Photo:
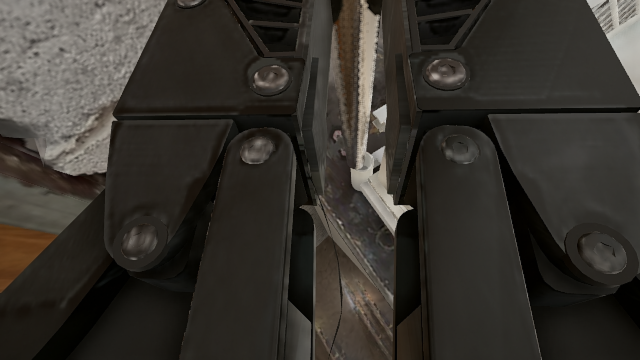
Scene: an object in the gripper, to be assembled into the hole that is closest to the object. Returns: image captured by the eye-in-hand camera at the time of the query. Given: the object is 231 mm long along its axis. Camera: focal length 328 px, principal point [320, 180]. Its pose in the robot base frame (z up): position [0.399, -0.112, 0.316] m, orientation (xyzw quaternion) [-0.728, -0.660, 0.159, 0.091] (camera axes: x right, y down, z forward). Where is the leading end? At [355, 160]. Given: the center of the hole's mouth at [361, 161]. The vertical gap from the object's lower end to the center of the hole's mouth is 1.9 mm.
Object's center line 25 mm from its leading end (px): [355, 154]
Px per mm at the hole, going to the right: 1.2
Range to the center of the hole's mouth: 28.8 cm
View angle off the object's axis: 12°
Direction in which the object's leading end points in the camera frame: [0.11, 0.15, 0.98]
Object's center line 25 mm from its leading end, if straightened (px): [355, 148]
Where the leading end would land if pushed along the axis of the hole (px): [355, 161]

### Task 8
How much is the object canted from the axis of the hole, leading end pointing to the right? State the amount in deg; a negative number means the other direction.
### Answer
0

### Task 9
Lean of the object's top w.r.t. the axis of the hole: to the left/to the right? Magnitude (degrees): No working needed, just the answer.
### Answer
0°

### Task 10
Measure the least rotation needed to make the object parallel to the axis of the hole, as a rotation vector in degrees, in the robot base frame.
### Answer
[-1, -11, 0]

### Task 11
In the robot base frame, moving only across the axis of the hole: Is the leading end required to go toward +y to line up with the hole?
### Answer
Yes

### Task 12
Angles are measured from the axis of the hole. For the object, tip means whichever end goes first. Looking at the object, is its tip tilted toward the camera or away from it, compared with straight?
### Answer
away

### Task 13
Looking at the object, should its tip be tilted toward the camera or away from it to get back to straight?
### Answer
toward

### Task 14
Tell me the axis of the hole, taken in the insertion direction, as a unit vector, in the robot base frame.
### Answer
[0.00, 0.00, -1.00]

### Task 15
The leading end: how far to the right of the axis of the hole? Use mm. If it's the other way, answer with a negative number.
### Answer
-5.2
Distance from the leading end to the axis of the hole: 5.2 mm
